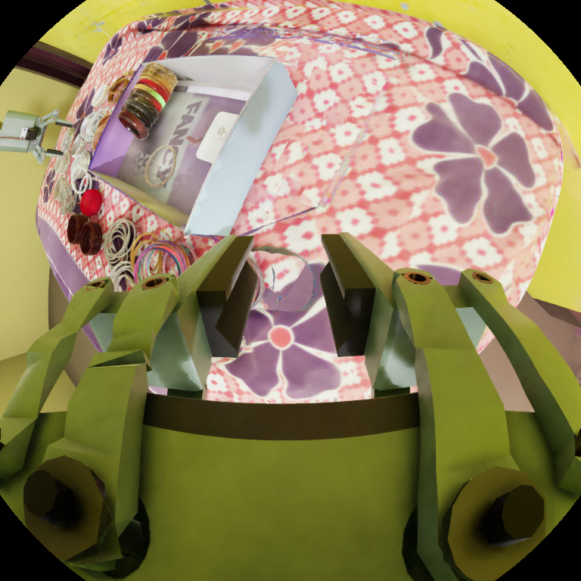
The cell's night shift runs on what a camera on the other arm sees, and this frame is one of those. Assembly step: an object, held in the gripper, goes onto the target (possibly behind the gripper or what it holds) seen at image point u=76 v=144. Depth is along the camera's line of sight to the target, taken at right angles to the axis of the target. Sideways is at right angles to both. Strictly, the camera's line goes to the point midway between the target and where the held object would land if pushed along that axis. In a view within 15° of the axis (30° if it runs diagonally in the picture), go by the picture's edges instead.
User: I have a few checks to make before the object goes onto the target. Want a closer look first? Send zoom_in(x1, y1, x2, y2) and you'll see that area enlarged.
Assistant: zoom_in(30, 90, 130, 190)
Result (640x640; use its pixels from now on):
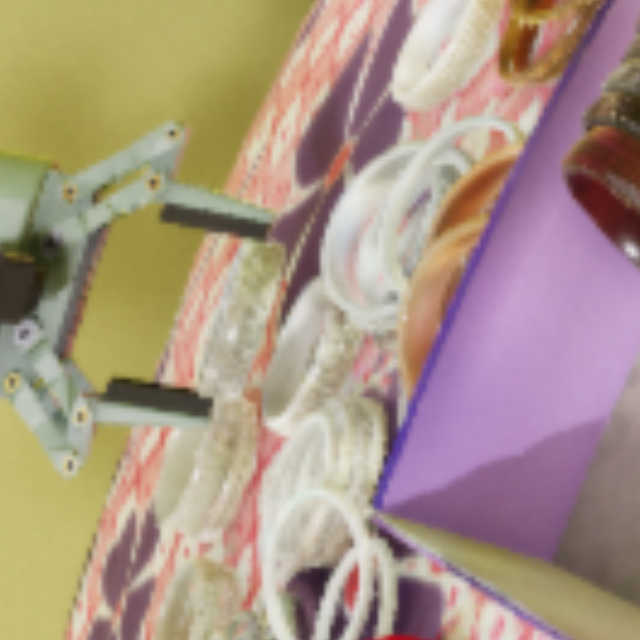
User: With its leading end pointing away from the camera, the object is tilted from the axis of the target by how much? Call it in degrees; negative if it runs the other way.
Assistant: -12
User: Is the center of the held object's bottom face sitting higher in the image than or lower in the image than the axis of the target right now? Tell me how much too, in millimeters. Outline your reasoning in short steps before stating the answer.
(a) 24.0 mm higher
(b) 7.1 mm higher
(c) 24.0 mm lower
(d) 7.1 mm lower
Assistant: Leading end at [259, 323], target at [294, 350]
Gap along the axis ≈ 14.2 mm
Pushed straight on, it lands at [287, 330]
Its miss has a component of 18.0 px toward the top of the picture
Scale that way ≈ 2.54 px/mm
Offset = 18.0 / 2.54 = 7.1 mm
Final answer: b
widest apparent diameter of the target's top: 165 px
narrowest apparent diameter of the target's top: 45 px
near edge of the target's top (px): [317, 356]
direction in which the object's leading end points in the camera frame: [0.48, -0.09, 0.87]
